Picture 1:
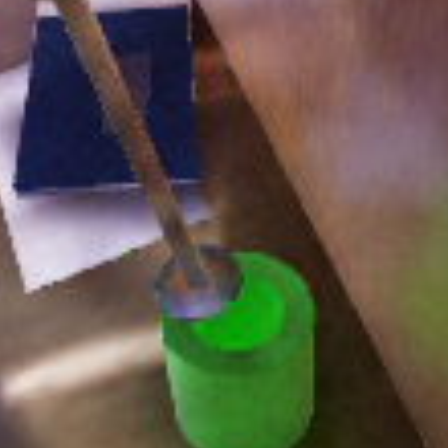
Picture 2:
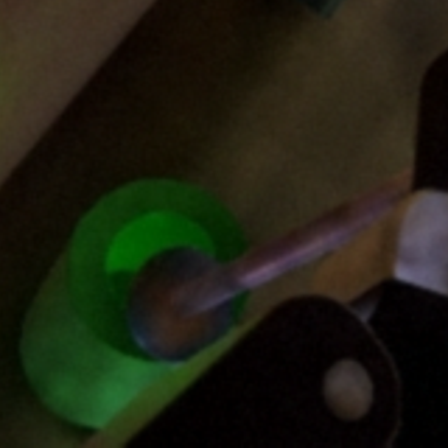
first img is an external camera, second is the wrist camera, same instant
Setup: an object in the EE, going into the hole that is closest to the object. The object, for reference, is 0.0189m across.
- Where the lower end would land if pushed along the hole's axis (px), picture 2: [171, 313]
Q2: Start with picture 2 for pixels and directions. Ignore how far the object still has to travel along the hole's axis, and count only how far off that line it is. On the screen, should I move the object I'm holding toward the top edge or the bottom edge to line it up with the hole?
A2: top
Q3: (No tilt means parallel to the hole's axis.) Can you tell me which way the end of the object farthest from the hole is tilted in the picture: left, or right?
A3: Right
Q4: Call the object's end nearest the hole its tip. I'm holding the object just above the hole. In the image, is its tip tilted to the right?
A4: No
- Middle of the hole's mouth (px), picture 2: [163, 266]
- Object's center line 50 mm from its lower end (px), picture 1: [127, 124]
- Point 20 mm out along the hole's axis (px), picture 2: [196, 223]
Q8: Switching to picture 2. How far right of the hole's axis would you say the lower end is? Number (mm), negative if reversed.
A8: 3
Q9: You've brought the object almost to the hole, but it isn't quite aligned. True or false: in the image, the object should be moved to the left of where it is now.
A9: True
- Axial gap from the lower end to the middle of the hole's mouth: 4 mm
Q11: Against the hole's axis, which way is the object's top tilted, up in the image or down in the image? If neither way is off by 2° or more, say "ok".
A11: Down
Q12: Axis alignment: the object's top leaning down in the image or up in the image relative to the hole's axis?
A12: Down
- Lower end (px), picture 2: [178, 304]
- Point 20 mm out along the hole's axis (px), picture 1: [230, 253]
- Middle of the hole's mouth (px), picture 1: [235, 310]
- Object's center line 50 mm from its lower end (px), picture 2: [318, 235]
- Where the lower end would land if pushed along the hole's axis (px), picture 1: [201, 297]
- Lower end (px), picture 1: [200, 285]
